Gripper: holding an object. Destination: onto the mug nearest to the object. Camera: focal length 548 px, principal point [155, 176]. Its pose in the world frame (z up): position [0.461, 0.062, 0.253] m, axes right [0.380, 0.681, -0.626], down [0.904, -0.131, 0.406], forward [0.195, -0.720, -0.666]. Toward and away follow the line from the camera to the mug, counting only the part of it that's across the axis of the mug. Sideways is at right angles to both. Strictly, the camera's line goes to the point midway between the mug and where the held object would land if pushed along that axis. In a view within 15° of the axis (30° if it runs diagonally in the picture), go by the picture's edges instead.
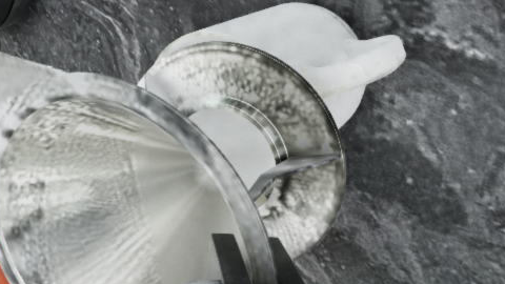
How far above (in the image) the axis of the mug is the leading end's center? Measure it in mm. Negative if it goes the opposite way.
-17
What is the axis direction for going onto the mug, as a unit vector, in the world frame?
[0.00, 0.00, -1.00]
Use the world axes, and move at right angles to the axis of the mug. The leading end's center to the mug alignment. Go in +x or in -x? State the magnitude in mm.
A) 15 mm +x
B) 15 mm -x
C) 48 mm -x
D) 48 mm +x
B
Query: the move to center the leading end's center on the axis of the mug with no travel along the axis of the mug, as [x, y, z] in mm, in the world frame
[-14.5, -10.6, 0.0]
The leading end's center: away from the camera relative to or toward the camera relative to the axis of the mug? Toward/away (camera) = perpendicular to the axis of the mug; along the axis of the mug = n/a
Toward
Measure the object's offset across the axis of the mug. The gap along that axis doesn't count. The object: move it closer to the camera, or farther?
Farther
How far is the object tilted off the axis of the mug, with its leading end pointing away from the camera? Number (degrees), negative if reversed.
9.3
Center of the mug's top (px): [213, 122]
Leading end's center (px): [223, 162]
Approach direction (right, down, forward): [0.63, -0.41, 0.67]
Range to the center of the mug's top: 24.9 cm
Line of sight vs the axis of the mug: 40.2 degrees
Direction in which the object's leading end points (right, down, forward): [0.52, -0.35, 0.78]
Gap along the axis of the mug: 16 mm
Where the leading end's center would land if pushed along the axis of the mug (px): [243, 147]
